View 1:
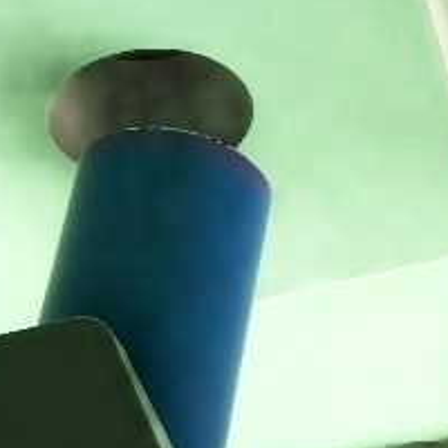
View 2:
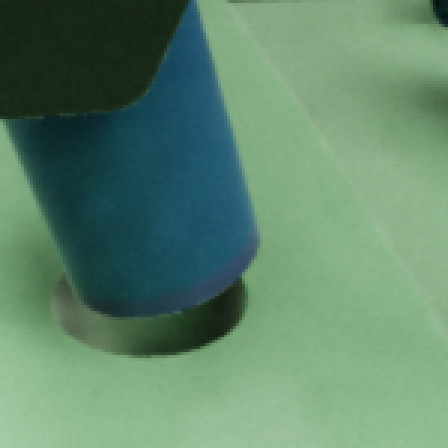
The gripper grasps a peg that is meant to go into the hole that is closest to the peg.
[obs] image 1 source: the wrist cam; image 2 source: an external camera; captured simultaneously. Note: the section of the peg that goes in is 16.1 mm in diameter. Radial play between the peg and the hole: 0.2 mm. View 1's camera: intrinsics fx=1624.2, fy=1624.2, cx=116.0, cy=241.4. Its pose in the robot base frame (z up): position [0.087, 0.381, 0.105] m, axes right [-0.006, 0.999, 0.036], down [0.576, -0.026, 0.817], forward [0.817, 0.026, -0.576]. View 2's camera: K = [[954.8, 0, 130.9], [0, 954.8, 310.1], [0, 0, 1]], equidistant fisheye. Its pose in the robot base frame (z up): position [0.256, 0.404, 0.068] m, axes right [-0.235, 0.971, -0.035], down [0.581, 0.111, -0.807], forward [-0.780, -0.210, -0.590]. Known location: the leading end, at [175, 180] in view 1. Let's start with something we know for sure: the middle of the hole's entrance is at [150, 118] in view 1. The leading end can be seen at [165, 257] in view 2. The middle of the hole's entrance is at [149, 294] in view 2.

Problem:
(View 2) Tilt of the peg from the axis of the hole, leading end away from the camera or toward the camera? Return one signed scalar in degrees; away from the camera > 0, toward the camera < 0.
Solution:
+2

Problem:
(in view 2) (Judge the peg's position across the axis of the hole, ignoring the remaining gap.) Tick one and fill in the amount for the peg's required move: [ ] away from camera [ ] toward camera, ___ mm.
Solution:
Away from camera, 2.1 mm

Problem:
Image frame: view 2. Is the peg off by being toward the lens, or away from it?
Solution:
Toward the lens, 2.1 mm.
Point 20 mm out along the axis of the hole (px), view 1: [162, 323]
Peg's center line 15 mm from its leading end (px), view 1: [140, 342]
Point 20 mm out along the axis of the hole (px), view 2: [142, 79]
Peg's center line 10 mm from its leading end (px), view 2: [131, 154]
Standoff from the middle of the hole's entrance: 5.2 mm
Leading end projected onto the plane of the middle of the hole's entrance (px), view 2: [166, 308]
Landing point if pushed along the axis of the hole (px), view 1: [172, 131]
